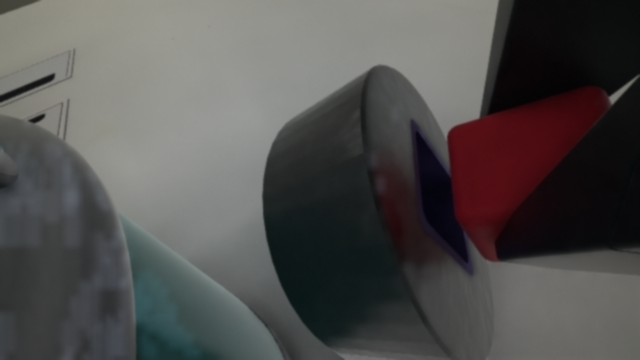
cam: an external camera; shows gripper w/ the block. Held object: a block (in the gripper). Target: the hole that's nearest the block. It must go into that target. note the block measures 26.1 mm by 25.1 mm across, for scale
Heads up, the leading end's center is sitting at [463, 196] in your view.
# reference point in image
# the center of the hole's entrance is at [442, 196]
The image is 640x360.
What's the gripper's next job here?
Tilt the block's tail end 5.4° up in the image, pivoting on its leading end. Twist it 3.0° clockwise, as seen from its tail end. Move the block 1.3 mm up in the image and 1.4 mm farther from the camera. Then slide it straight in.

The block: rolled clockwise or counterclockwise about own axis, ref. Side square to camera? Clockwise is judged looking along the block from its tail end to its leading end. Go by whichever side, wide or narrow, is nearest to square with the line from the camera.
Clockwise

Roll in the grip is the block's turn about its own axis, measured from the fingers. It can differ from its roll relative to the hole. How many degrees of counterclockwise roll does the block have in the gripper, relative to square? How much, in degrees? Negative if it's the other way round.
1.2
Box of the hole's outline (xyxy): [414, 126, 470, 266]
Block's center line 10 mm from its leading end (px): [514, 188]
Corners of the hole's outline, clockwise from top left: [414, 126], [454, 182], [470, 266], [423, 218]
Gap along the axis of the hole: 5.0 mm
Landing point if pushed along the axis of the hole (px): [442, 201]
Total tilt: 5.5°
